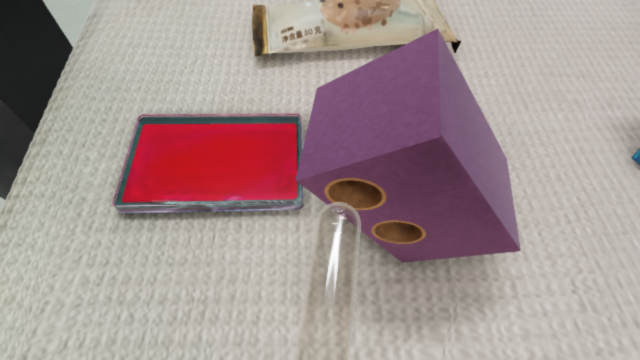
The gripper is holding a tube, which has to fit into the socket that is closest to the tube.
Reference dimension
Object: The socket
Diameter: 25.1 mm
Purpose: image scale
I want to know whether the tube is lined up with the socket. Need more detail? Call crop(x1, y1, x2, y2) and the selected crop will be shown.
crop(220, 90, 470, 340)
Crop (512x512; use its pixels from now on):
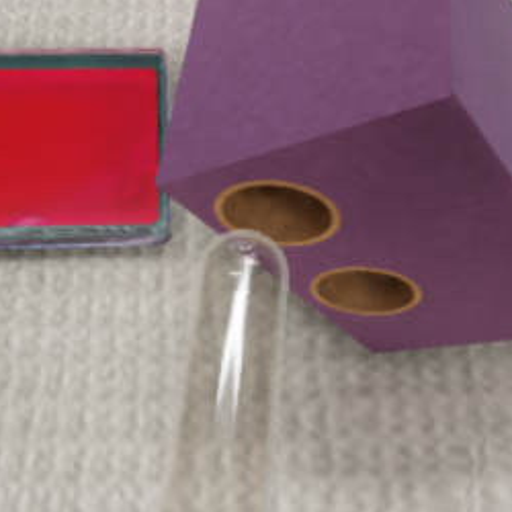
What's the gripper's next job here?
Move the tube 5.8 mm right. Then slide it straight in.
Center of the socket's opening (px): (276, 215)
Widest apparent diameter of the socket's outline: 111 px
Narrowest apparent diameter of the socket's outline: 56 px
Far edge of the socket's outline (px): (272, 241)
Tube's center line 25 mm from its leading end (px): (234, 341)
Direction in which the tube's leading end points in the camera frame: [0.14, -0.83, 0.54]
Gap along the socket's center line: 5.4 mm
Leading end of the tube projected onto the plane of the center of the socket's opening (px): (250, 215)
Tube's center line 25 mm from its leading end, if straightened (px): (232, 340)
